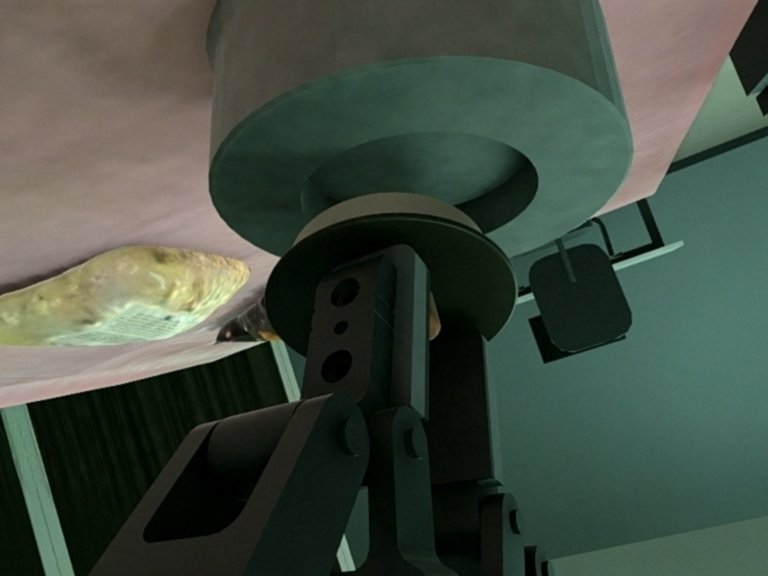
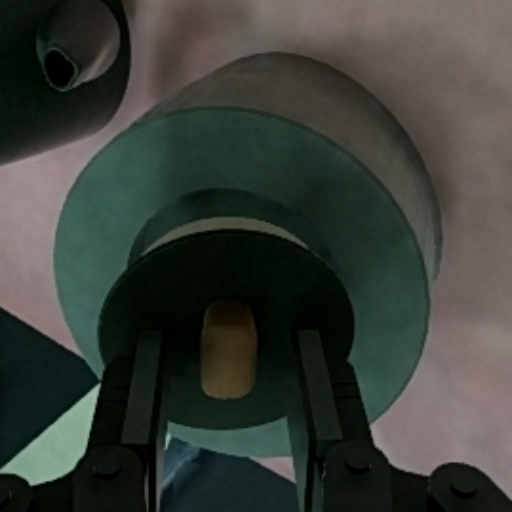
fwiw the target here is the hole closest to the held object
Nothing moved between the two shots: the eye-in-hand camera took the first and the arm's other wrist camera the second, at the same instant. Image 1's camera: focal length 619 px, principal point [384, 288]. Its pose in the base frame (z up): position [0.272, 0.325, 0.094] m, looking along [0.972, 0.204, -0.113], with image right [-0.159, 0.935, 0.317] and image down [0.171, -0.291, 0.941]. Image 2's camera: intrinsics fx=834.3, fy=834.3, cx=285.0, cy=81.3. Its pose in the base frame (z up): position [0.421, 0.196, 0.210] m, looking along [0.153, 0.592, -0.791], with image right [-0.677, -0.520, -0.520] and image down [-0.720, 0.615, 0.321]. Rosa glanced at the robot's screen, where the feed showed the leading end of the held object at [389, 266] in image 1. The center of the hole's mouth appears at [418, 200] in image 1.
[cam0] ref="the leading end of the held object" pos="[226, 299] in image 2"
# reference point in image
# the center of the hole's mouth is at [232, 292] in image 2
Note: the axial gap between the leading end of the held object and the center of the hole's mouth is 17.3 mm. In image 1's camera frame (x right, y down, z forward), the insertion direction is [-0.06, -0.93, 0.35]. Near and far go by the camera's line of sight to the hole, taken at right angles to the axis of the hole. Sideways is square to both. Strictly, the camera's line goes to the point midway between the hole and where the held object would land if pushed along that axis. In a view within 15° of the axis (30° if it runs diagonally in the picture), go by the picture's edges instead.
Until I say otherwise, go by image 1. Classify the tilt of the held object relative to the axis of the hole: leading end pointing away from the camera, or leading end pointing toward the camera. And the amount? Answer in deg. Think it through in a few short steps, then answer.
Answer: If it were straight, the held object would be seen about 67° from end-on
It's seen about 48° from end-on
Its rear end leans 67 - 48 = 19° toward the camera, so its leading end points away from the camera
=> 19° away

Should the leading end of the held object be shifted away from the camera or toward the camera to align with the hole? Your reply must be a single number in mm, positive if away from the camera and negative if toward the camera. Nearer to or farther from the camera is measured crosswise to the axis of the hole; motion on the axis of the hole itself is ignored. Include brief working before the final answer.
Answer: Image 1: leading end at [389, 266], hole at [418, 200]
Image 2: leading end at [226, 299], hole at [232, 292]
Let g be the gap along the axis, d the offset away from image 1's camera, and s the offset to the right in image 1
s ≈ -8.9 mm
In image 1 it looks 15.6 mm out along the axis: 0.88 g + 0.48 d + 0.01 s = 15.6
In image 2 it looks -0.5 mm across the axis (right is positive): -1.0 d - 0.06 s = -0.5
Solving: g = 17.3 mm, d = 1.0 mm
=> -1.0
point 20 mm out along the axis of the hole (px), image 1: [424, 271]
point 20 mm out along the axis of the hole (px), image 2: [211, 333]
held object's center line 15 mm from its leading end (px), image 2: [228, 342]
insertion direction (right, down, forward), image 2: [0.21, -0.26, 0.94]
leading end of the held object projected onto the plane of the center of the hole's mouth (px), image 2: [244, 266]
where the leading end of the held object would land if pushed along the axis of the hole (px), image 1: [385, 205]
